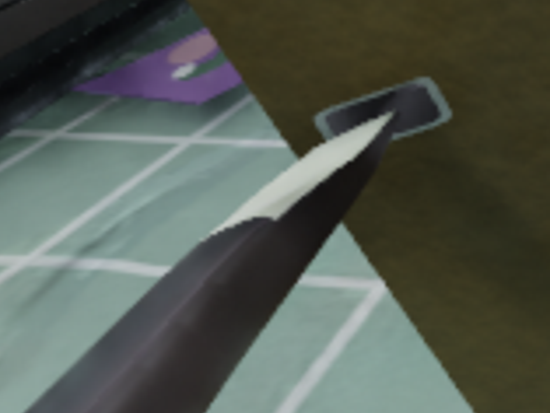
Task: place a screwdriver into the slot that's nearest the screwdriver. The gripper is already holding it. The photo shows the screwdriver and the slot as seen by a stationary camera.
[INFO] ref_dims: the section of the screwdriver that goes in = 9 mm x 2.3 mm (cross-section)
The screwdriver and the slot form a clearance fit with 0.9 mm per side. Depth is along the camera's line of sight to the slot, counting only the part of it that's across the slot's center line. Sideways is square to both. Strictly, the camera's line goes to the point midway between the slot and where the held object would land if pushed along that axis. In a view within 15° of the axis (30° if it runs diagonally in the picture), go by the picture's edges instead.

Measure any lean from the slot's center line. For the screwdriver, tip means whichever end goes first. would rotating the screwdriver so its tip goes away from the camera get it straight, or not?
no
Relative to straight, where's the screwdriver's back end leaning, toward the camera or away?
It's leaning toward the camera.
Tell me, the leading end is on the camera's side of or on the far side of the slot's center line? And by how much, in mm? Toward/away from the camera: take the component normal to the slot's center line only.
far side, 1.1 mm
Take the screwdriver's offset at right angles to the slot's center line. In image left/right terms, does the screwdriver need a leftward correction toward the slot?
No
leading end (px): [358, 132]
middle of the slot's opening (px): [382, 117]
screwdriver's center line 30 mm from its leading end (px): [223, 293]
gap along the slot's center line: 2.3 mm
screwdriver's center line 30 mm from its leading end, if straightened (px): [118, 388]
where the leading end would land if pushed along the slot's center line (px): [369, 120]
